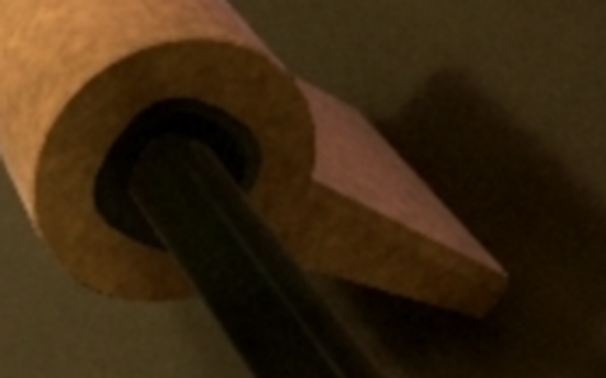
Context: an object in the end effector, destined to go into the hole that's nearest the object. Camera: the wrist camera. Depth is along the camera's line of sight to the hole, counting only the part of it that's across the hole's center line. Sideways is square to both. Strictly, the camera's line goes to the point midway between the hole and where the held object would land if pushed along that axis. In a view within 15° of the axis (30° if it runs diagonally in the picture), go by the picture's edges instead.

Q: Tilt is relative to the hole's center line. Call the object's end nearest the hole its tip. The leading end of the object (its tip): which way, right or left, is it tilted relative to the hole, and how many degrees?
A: Left, 2°

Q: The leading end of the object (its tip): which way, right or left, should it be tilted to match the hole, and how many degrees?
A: Right, 2°

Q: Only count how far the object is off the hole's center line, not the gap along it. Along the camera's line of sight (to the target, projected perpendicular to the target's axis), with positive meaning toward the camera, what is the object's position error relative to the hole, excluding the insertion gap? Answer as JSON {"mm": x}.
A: {"mm": 4}

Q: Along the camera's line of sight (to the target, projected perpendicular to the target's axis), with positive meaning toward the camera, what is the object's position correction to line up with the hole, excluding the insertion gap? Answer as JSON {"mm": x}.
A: {"mm": -4}

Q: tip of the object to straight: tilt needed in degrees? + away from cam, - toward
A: +2°

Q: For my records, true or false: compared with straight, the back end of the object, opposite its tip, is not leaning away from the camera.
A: False
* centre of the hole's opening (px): (178,176)
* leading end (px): (168,168)
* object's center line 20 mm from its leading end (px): (250,281)
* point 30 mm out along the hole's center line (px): (290,348)
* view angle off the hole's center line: 33°
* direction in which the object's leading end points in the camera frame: [-0.36, -0.51, 0.78]
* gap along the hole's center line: 3 mm
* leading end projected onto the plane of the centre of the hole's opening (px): (157,151)
